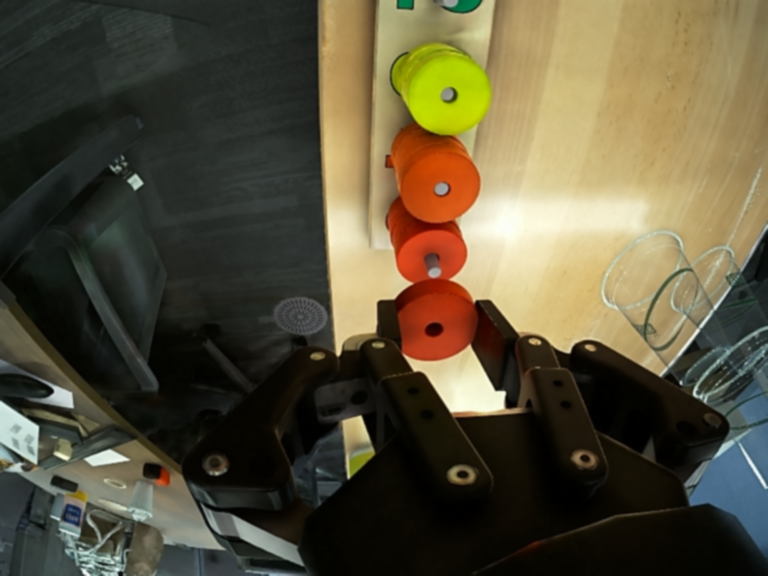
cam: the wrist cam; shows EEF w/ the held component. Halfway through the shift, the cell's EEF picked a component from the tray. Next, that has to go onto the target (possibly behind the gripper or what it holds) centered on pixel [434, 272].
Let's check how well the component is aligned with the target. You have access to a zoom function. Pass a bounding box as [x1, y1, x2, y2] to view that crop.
[360, 230, 490, 360]
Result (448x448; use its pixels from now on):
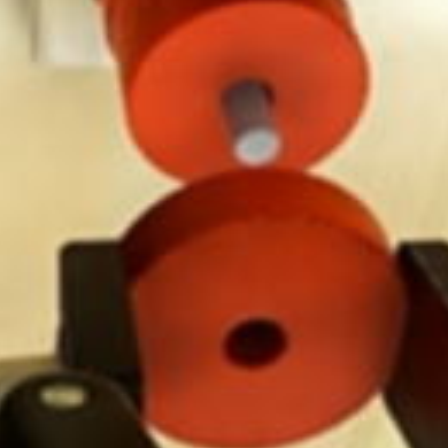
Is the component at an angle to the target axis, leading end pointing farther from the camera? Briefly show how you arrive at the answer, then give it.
If it were straight, the component would be seen about 49° from end-on
It's seen about 39° from end-on
Its back end leans 49 - 39 = 10° closer to the camera, so its leading end points farther from the camera
Answer: Yes
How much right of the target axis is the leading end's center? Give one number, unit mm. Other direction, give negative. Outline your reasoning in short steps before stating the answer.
Leading end at (248, 290), target at (257, 147)
Gap along the axis ≈ 29.8 mm
Pushed straight on, it lands at (208, 133)
Its miss has a component of 43.8 px left
Scale that way ≈ 7.09 px/mm
Offset = 43.8 / 7.09 = 6.2 mm
Answer: -6.2
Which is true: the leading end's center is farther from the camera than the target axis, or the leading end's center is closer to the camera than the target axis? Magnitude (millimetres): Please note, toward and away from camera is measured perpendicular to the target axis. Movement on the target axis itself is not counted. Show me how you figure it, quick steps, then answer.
Leading end at (248, 290), target at (257, 147)
Gap along the axis ≈ 29.8 mm
Pushed straight on, it lands at (208, 133)
Its miss has a component of 26.9 px closer to the camera
Scale that way ≈ 5.22 px/mm
Offset = 26.9 / 5.22 = 5.2 mm
Answer: 5.2 mm closer
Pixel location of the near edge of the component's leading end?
(214, 171)
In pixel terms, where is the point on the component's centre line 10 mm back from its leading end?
(261, 342)
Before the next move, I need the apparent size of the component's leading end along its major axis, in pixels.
297
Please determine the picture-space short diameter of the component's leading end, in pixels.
229
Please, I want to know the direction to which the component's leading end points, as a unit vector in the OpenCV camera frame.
[-0.05, -0.56, 0.83]
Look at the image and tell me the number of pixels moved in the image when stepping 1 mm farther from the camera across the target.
5.1
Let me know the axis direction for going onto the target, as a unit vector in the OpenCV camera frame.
[-0.10, -0.69, 0.72]
